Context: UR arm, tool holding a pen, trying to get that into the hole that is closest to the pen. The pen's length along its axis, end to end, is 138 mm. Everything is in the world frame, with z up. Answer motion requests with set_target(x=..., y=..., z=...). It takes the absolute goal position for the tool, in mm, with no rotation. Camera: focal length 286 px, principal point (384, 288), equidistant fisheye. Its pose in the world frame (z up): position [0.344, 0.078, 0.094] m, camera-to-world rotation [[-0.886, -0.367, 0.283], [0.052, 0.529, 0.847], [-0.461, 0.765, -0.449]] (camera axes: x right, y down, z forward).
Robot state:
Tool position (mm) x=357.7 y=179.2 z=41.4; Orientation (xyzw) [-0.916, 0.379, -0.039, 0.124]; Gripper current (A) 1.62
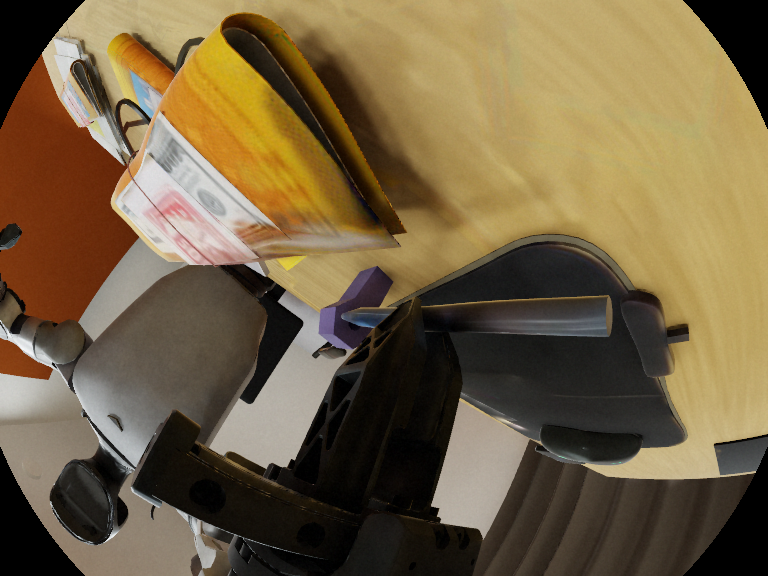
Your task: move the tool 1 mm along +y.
set_target(x=357.7, y=180.2, z=41.4)
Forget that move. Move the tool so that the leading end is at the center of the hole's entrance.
set_target(x=352.4, y=186.5, z=39.9)
